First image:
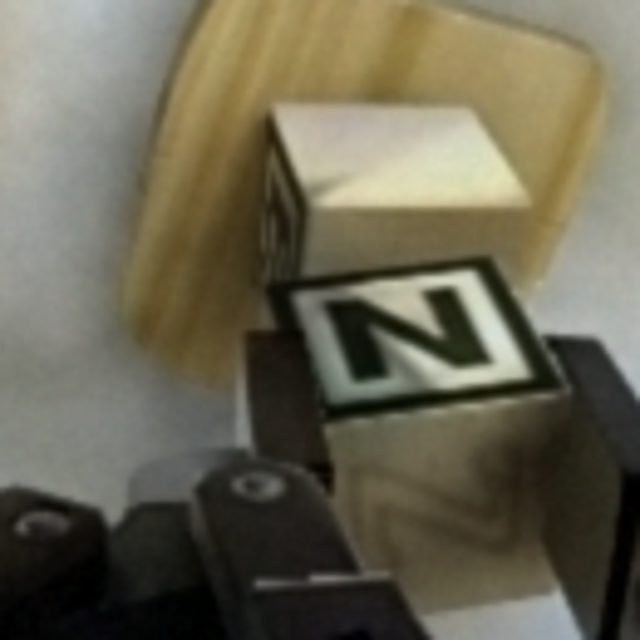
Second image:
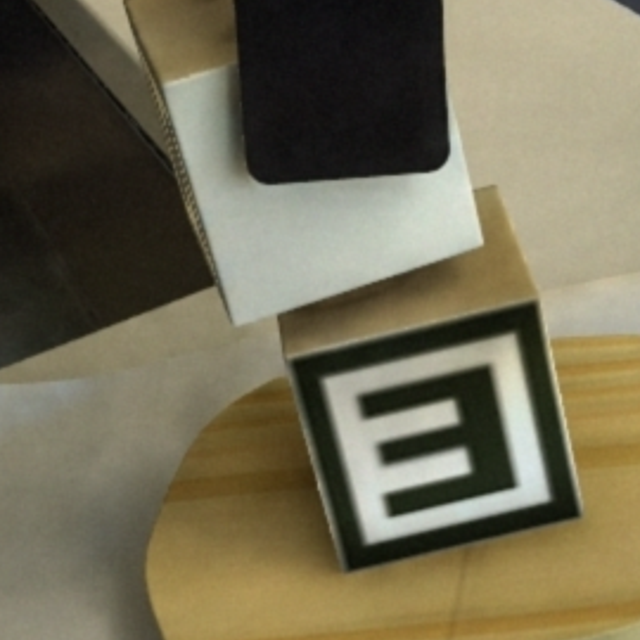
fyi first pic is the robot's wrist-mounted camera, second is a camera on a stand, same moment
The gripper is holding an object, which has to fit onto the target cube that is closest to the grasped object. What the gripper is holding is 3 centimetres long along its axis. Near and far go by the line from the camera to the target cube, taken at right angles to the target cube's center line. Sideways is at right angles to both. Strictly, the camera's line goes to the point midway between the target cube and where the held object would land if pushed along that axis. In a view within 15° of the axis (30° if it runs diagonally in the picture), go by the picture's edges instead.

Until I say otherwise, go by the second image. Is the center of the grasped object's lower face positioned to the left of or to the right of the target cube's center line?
Left

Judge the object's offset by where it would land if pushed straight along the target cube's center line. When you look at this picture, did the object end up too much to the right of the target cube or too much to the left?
left

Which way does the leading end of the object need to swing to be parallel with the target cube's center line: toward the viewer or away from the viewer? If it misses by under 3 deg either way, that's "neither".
neither

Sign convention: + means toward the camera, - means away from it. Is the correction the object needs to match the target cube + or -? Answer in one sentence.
The correction is +.

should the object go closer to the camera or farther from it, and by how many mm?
closer to the camera, 4 mm

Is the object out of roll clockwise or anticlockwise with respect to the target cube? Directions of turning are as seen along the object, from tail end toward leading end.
Anticlockwise

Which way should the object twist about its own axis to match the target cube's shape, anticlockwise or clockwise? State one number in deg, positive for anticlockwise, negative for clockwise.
-8
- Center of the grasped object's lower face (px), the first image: [379, 366]
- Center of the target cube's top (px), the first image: [407, 306]
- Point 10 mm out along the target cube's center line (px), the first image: [425, 348]
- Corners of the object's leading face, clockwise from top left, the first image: [256, 281], [494, 251], [489, 443], [272, 473]
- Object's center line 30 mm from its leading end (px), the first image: [434, 517]
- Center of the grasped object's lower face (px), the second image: [331, 234]
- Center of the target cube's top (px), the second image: [395, 264]
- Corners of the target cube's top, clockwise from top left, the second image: [264, 237], [498, 180], [541, 294], [280, 358]
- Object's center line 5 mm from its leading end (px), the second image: [321, 197]
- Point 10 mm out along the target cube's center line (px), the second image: [377, 189]
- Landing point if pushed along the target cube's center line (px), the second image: [338, 263]
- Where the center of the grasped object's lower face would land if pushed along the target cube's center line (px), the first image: [373, 349]
